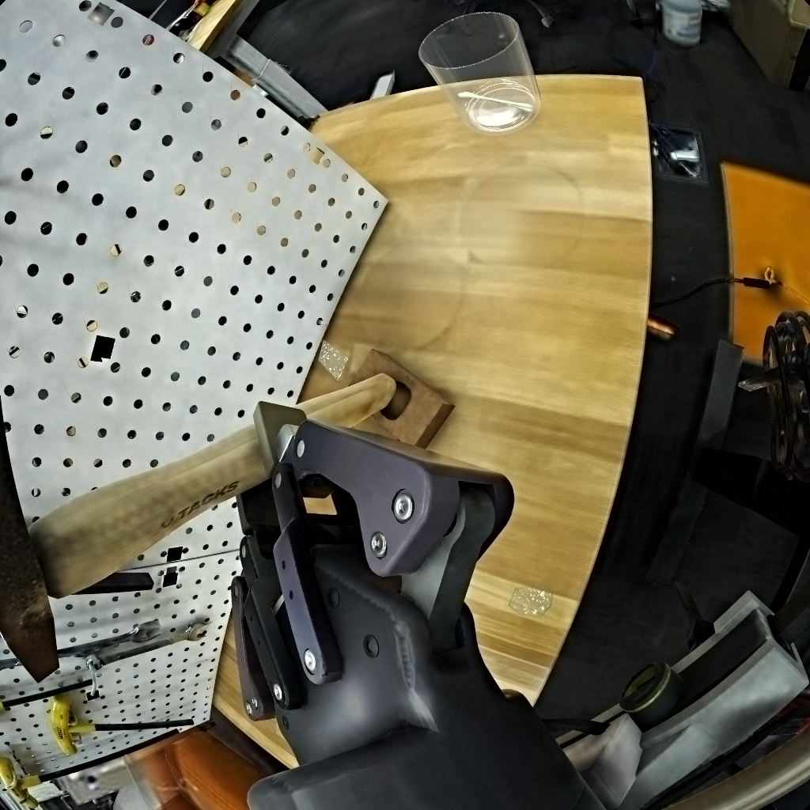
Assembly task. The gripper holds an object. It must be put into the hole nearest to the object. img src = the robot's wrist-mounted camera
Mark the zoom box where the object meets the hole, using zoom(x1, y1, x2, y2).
zoom(230, 280, 410, 460)
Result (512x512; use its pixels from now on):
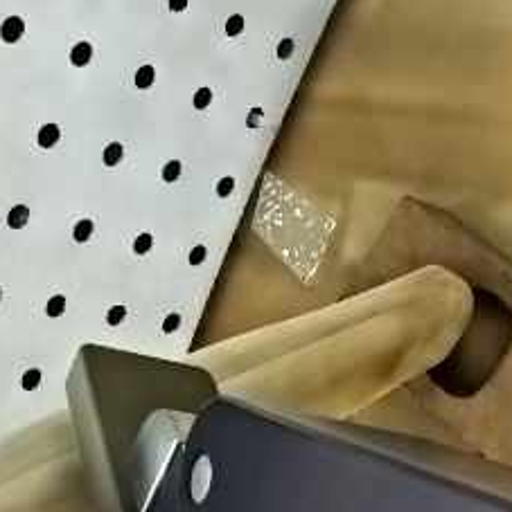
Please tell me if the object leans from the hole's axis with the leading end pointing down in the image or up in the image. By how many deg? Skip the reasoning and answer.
13° up
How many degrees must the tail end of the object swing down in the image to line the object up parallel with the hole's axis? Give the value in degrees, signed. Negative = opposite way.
-13
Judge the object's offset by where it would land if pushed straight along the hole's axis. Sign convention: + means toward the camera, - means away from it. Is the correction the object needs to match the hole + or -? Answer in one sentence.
The correction is +.
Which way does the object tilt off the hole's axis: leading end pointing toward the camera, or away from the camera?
Away
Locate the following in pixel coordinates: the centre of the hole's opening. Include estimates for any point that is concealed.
(469, 342)
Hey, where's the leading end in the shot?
(431, 315)
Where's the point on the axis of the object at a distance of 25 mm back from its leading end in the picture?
(397, 332)
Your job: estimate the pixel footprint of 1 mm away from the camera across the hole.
3.2
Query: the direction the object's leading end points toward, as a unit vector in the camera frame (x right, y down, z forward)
[0.28, -0.19, 0.94]
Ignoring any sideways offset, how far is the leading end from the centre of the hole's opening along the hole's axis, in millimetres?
12 mm
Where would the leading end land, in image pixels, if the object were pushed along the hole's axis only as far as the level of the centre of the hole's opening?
(454, 320)
